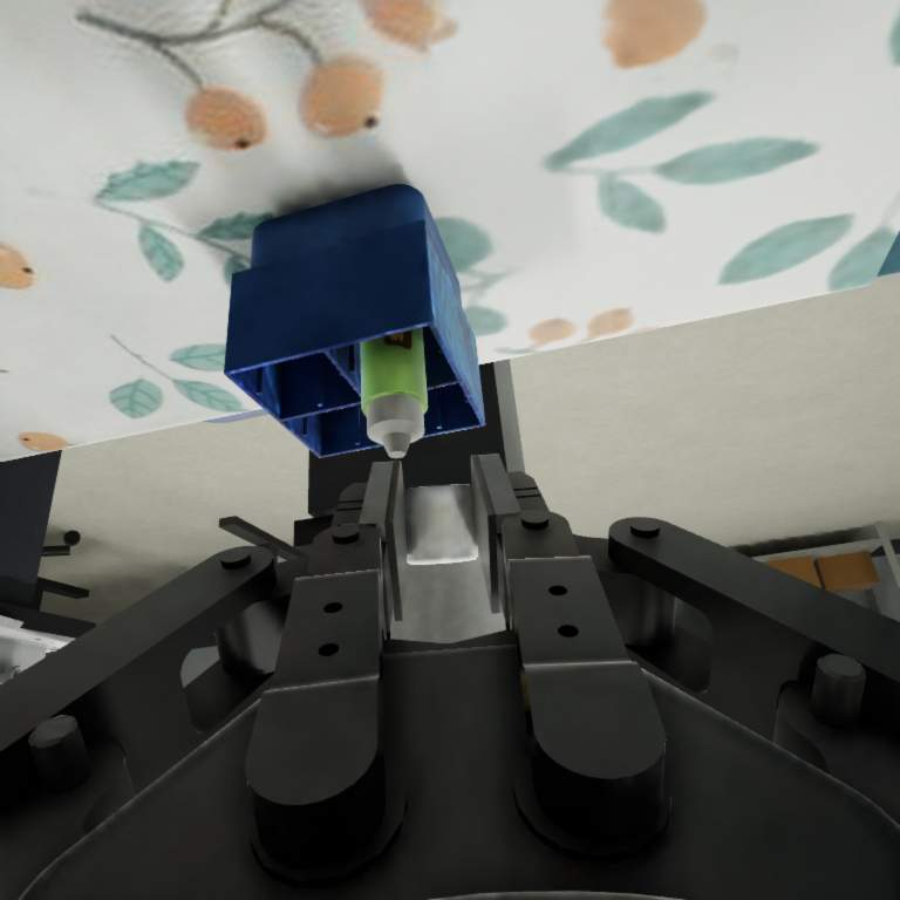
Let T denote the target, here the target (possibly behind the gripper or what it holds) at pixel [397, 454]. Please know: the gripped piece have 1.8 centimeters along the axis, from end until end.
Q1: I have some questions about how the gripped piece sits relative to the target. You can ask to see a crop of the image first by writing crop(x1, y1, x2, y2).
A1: crop(340, 390, 530, 580)
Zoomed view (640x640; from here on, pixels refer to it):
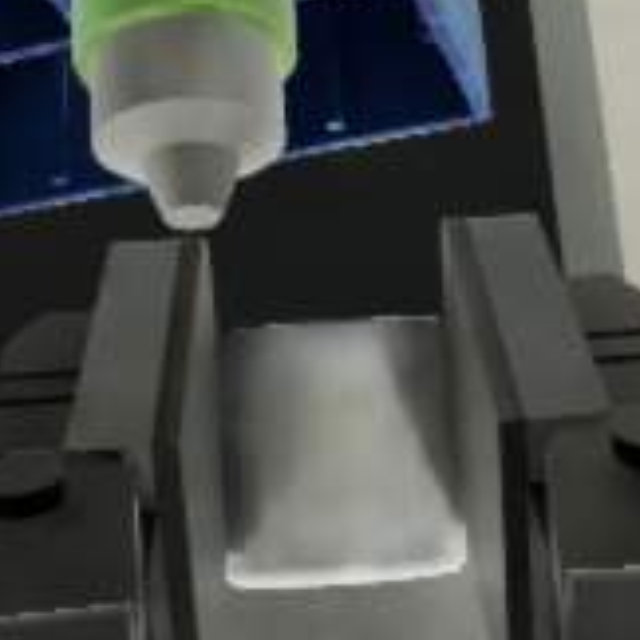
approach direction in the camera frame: [-0.08, -0.90, 0.43]
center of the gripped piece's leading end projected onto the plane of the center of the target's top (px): (318, 196)
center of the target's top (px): (192, 217)

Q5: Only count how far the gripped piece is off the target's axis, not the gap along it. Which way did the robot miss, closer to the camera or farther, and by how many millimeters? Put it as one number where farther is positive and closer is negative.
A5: -2.4 mm
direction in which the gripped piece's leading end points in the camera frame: [-0.07, -0.99, 0.12]
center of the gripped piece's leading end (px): (328, 328)

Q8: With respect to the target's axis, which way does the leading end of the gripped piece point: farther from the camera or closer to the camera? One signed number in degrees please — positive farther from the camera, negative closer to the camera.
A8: -18

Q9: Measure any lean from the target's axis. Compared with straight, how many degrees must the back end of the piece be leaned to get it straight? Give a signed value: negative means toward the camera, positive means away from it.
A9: -18°
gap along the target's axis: 10.9 mm
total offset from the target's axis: 10.0 mm
